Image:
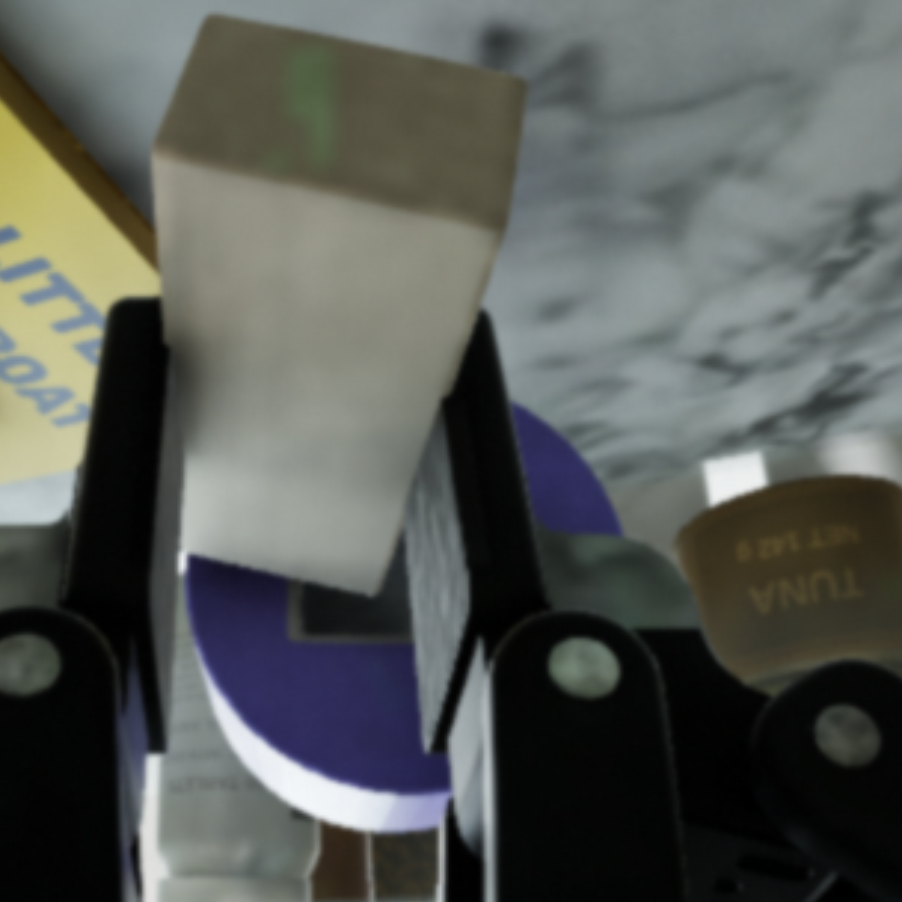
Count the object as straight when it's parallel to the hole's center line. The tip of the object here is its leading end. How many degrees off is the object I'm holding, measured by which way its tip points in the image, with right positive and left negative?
-3.2°
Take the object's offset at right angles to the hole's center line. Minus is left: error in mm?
-15.5 mm
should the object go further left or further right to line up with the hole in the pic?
further right
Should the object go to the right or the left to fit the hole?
It should go to the right.
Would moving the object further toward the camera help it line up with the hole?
Yes
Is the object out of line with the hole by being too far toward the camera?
No
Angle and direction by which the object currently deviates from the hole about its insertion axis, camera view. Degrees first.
11.7° clockwise
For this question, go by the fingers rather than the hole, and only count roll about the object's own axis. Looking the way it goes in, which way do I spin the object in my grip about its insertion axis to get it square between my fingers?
Counterclockwise
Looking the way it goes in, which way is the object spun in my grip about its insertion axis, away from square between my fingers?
Clockwise
